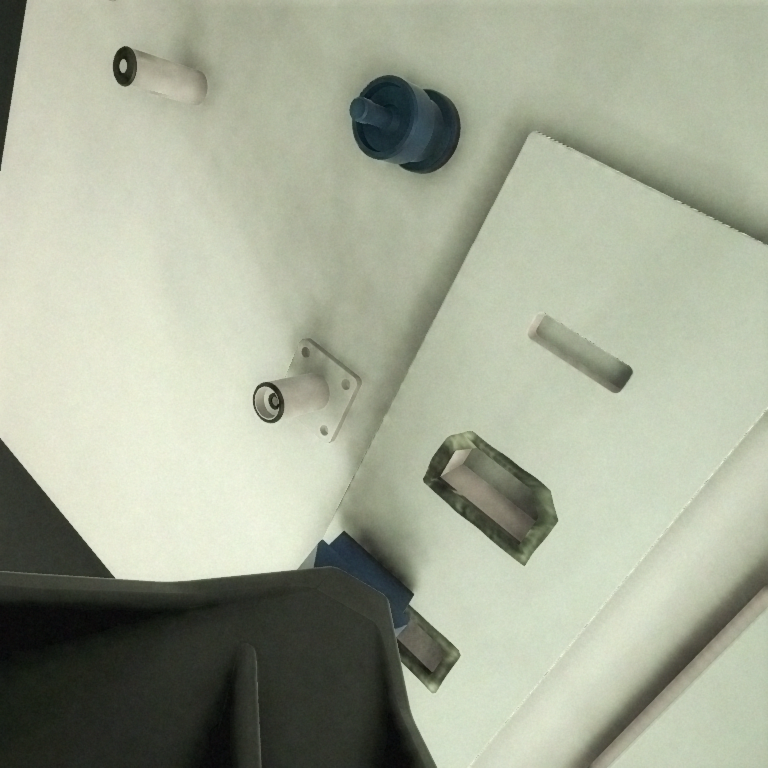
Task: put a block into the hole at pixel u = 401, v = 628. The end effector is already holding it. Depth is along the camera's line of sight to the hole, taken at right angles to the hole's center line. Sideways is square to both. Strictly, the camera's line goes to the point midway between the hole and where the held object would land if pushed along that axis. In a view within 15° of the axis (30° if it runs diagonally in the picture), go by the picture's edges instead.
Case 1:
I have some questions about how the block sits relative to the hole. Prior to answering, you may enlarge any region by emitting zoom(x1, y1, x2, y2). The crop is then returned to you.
zoom(220, 400, 560, 740)
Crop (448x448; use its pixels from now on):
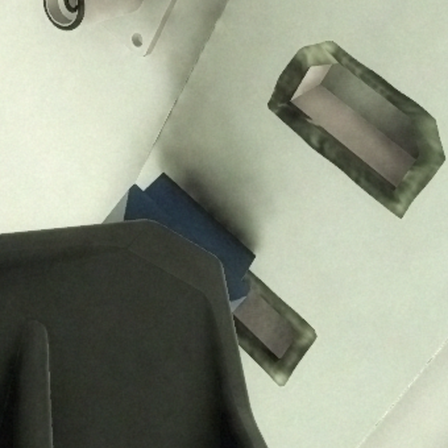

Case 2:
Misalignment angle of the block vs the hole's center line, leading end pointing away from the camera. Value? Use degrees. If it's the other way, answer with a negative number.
12

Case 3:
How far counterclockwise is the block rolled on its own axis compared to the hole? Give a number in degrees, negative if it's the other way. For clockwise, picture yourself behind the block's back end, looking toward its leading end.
-7

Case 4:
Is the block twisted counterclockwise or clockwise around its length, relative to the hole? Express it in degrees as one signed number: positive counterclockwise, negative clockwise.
-7

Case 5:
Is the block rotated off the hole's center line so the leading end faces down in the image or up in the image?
Up
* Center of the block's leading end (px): (197, 228)
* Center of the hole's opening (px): (239, 301)
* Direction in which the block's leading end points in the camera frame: [0.31, -0.13, 0.94]
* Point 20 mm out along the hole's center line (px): (158, 372)
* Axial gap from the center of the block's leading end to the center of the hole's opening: 3.2 mm
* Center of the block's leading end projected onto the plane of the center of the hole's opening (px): (209, 219)
